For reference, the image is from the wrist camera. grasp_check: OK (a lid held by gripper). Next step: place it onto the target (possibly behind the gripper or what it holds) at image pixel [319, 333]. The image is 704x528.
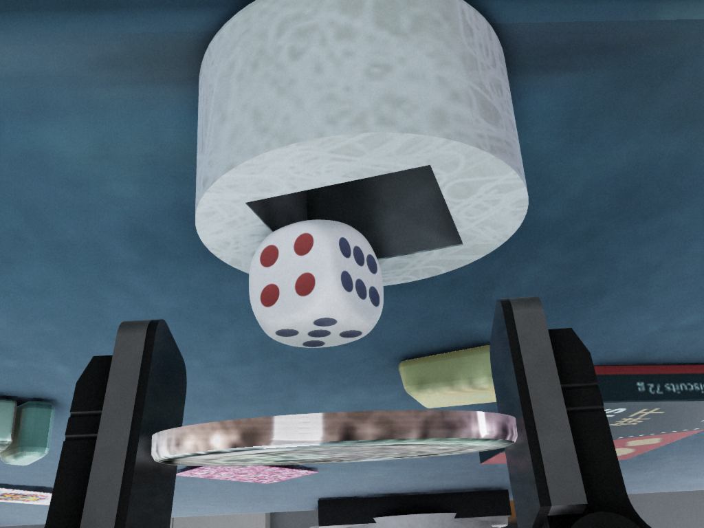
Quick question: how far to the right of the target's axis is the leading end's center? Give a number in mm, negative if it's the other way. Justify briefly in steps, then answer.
Leading end at (335, 431), target at (319, 333)
Gap along the axis ≈ 15.0 mm
Pushed straight on, it lands at (331, 346)
Its miss has a component of 11.5 px to the right
Scale that way ≈ 5.83 px/mm
Offset = 11.5 / 5.83 = 2.0 mm
Final answer: 2.0

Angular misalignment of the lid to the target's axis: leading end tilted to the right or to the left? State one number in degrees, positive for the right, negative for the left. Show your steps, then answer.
Leading end at (335, 431)
10 mm back along its center line: (337, 493)
If it were straight, that would be at (338, 492)
The difference has a component of 0.4 px to the left
At about 6.12 px/mm, that's 0.4 / 6.12 = 0.1 mm
Its rear end leans asin(0.1 / 10) = 1° that way, so its leading end points to the right
Final answer: 1

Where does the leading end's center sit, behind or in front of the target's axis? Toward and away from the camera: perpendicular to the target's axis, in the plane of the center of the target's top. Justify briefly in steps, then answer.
Leading end at (335, 431), target at (319, 333)
Gap along the axis ≈ 15.0 mm
Pushed straight on, it lands at (331, 346)
Its miss has a component of 12.9 px away from the viewer
Scale that way ≈ 1.87 px/mm
Offset = 12.9 / 1.87 = 6.9 mm
Final answer: behind

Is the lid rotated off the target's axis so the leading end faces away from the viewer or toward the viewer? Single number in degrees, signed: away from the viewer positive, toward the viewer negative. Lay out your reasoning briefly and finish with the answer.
If it were straight, the lid would be seen about 78° from end-on
It's seen about 85° from end-on
Its rear end leans 85 - 78 = 7° away from the viewer, so its leading end points toward the viewer
Final answer: -7

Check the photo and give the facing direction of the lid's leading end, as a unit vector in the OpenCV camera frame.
[-0.05, -0.96, 0.29]

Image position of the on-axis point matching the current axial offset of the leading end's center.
(322, 422)

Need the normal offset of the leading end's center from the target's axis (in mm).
7.2 mm
